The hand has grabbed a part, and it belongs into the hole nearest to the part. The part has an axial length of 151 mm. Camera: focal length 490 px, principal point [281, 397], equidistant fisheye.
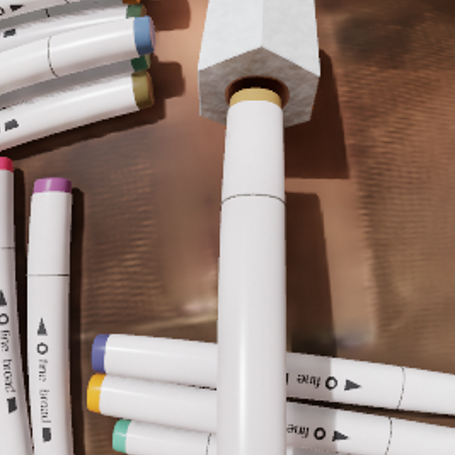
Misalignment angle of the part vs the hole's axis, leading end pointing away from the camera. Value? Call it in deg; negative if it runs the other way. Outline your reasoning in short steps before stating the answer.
Leading end at [255, 100]
50 mm back along its center line: [252, 256]
If it were straight, that would be at [251, 247]
The difference has a component of 9.9 px farther from the camera
At about 1.95 px/mm, that's 9.9 / 1.95 = 5.1 mm
Its back end leans asin(5.1 / 50) = 6° that way, so its leading end points closer to the camera
Answer: -6

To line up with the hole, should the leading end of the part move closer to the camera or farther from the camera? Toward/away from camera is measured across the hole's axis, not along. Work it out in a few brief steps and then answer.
Leading end at [255, 100], hole at [257, 95]
Gap along the axis ≈ 5.9 mm
Pushed straight in, it lands at [256, 87]
Its miss has a component of 8.2 px closer to the camera
Scale that way ≈ 2.34 px/mm
Offset = 8.2 / 2.34 = 3.5 mm
Answer: Farther
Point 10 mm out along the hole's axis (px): [256, 118]
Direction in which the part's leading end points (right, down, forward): [0.00, -1.00, 0.10]
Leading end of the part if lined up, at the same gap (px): [256, 108]
